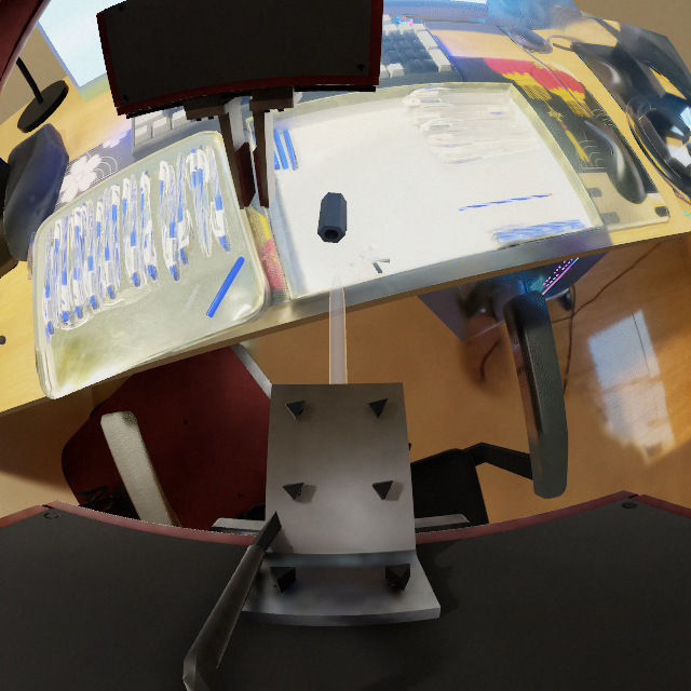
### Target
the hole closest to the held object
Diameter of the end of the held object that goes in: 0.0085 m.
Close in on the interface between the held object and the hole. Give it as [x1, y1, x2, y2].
[290, 200, 410, 320]
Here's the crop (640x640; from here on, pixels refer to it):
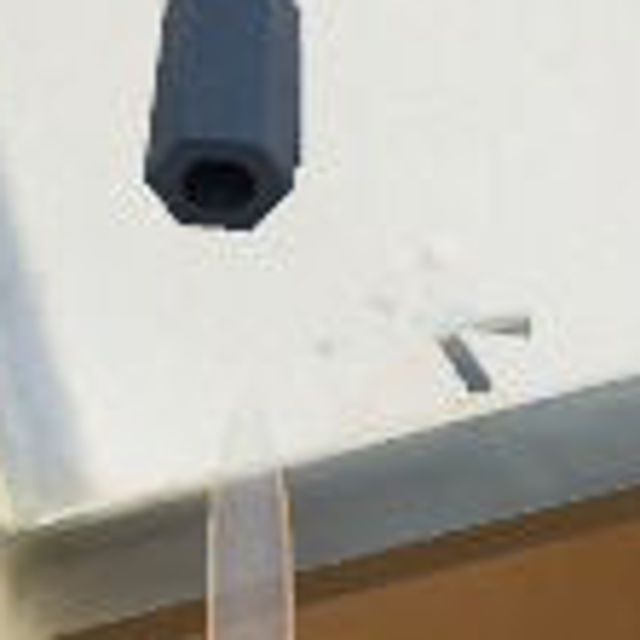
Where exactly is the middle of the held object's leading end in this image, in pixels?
(247, 406)
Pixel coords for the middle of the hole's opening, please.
(218, 185)
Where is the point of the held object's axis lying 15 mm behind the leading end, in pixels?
(248, 516)
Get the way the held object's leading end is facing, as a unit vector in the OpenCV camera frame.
[-0.02, -0.89, 0.45]
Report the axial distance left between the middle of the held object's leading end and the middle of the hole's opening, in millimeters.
36.5
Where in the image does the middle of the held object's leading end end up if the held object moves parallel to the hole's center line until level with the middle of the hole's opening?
(261, 175)
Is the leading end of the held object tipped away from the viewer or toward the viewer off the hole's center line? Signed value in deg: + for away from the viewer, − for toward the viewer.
1
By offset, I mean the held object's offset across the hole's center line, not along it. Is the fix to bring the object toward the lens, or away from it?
Away from the lens, 2.3 mm.
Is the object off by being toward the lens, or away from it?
Toward the lens, 2.3 mm.
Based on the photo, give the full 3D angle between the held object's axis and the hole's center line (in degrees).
3
